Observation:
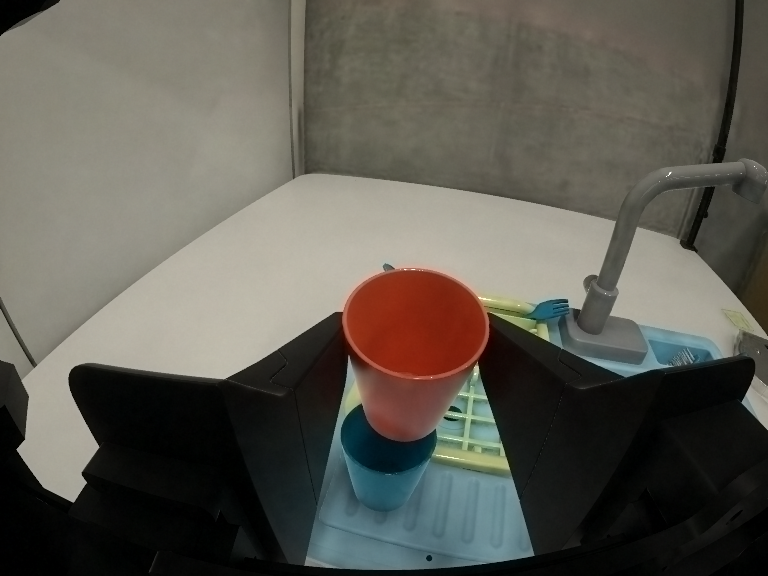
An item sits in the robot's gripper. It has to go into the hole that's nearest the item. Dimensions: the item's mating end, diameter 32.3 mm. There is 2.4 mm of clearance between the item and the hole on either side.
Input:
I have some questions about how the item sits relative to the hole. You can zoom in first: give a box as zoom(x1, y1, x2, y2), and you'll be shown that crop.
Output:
zoom(280, 260, 570, 550)
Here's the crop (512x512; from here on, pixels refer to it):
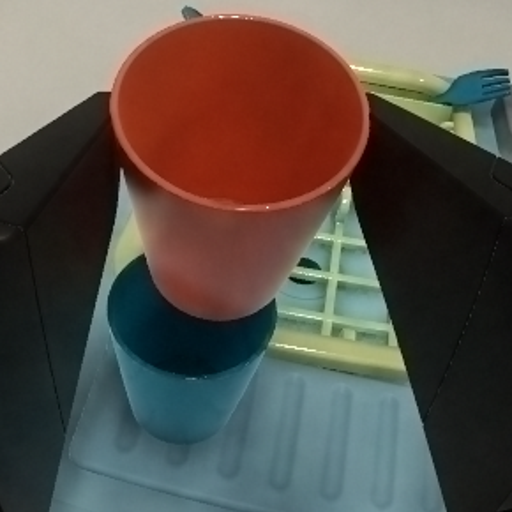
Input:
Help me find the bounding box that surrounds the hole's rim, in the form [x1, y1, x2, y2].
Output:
[112, 245, 271, 375]
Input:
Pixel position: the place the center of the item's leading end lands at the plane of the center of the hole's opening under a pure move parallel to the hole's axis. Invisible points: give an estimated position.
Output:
x=212, y=302
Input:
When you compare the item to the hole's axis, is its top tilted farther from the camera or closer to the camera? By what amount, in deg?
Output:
11 degrees closer
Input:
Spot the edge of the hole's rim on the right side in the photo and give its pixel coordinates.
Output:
x=272, y=313
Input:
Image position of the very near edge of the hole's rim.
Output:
x=183, y=374
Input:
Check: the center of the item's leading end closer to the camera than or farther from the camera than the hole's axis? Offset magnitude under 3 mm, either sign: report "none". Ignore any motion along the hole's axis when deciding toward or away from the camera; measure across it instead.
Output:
none
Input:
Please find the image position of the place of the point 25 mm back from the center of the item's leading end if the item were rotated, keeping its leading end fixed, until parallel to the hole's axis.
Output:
x=228, y=178
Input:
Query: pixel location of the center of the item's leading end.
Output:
x=218, y=258
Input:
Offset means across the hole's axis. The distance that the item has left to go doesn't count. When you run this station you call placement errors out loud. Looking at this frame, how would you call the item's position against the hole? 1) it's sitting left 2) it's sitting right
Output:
2
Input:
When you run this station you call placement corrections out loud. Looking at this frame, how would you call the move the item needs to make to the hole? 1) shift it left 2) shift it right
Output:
1
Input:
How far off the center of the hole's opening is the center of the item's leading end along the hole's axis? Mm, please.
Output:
17.6 mm
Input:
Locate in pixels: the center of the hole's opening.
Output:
x=192, y=306
